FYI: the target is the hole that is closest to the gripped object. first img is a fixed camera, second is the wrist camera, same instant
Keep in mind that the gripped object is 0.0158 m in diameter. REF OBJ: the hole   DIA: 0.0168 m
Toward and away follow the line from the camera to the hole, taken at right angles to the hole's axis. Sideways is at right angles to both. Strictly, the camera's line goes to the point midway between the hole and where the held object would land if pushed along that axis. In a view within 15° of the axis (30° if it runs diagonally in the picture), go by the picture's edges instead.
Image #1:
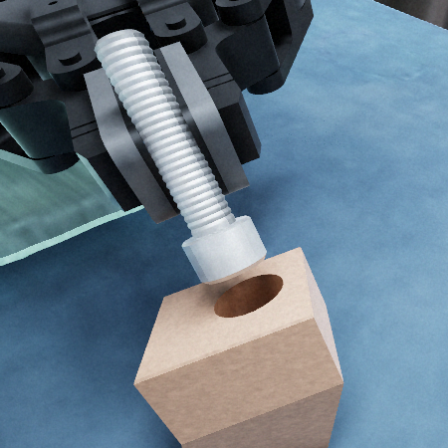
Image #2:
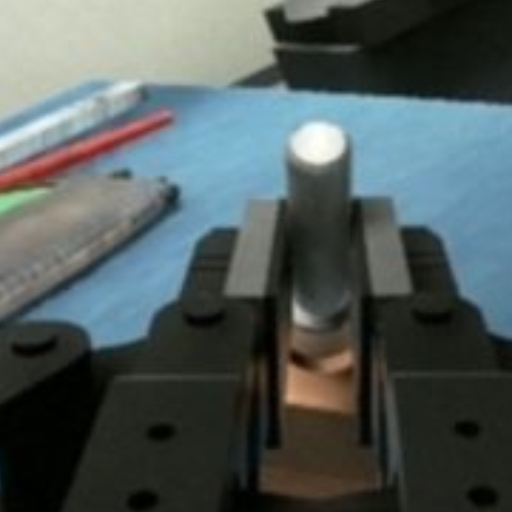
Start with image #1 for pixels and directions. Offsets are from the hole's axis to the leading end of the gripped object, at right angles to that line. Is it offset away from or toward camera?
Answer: Away
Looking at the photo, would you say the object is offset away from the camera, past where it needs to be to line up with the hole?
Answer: Yes
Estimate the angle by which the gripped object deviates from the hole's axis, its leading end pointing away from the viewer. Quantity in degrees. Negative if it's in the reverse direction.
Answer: -12
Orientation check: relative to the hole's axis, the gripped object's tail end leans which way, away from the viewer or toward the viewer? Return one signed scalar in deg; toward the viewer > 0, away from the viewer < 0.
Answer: -12
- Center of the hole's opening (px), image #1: (248, 294)
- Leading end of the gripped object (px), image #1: (236, 269)
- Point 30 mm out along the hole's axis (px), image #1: (183, 172)
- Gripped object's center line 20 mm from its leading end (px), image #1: (193, 185)
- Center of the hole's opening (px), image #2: (322, 336)
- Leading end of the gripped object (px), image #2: (321, 321)
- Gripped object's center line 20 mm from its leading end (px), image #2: (320, 259)
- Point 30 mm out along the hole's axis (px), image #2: (321, 215)
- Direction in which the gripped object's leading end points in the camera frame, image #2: [0.00, 0.65, 0.76]
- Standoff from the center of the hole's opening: 6.1 mm
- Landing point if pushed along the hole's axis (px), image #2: (322, 344)
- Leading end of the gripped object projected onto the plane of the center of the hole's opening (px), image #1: (247, 291)
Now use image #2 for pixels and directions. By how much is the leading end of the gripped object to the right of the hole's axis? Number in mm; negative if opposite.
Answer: -0.1
